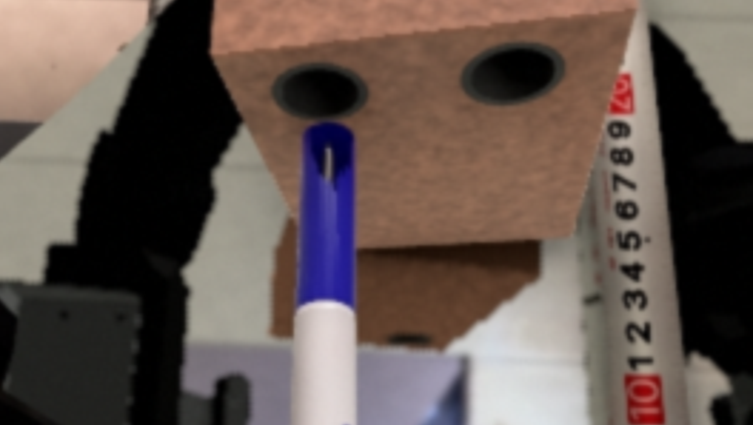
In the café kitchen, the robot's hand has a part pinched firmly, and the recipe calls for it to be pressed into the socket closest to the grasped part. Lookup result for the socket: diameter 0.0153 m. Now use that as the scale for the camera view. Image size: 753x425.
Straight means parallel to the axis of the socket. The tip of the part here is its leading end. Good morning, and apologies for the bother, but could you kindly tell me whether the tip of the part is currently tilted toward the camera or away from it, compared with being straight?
Away
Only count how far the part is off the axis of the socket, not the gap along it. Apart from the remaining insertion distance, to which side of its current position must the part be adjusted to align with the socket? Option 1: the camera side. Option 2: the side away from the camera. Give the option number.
2
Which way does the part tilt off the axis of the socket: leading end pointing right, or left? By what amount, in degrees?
left, 1 degree
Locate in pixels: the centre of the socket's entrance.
(320, 93)
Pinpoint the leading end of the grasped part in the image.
(328, 139)
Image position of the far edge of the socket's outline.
(319, 116)
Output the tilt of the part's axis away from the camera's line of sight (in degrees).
48 degrees
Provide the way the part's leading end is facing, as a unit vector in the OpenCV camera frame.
[0.02, -0.91, 0.42]
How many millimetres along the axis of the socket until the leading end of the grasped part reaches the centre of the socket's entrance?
11 mm
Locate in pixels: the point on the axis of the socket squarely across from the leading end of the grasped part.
(318, 145)
